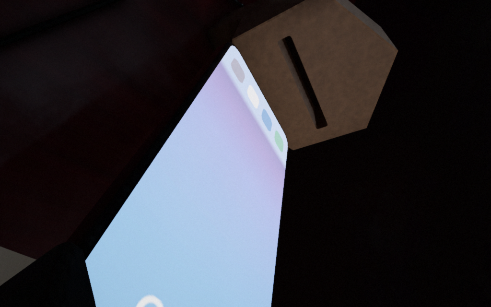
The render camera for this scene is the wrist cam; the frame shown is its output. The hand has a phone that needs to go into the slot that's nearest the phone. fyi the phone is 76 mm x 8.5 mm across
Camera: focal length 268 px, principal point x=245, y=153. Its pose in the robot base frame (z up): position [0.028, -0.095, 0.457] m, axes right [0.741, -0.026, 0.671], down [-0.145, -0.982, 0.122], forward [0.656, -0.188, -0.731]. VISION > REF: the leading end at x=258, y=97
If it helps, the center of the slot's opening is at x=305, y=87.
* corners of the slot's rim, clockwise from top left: x=276, y=41, x=290, y=34, x=328, y=125, x=316, y=129
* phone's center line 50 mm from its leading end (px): x=242, y=146
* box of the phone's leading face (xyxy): [223, 43, 287, 139]
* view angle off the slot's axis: 28.8°
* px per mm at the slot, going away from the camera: 1.3
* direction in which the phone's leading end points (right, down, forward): [0.18, -0.63, 0.75]
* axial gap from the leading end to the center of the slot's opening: 31.9 mm
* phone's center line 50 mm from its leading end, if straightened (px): x=248, y=151
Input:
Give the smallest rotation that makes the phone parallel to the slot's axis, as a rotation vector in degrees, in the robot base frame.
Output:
[1, 3, 3]
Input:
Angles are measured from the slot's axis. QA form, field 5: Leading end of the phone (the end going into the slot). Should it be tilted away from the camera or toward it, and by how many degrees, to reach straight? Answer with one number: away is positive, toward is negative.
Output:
-2.6°
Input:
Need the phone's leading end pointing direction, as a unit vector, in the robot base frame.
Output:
[0.72, 0.48, -0.50]
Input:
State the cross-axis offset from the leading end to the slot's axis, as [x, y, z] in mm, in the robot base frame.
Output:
[23.4, -10.5, 19.3]
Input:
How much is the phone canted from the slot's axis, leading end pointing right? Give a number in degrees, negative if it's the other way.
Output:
3.1
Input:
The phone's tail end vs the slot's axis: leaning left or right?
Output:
left
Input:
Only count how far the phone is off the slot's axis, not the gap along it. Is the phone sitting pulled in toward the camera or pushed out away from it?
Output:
Pulled in toward the camera, 10.6 mm.
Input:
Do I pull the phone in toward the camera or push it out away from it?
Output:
Push it out away from the camera, 10.6 mm.
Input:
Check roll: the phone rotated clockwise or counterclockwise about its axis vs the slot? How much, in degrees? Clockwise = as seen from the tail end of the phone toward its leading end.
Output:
counterclockwise, 1.6°
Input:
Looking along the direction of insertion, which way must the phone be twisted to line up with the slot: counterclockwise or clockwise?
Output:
clockwise
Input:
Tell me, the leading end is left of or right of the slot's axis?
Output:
left
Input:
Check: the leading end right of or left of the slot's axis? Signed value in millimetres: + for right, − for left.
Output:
-30.3
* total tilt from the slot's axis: 4.1°
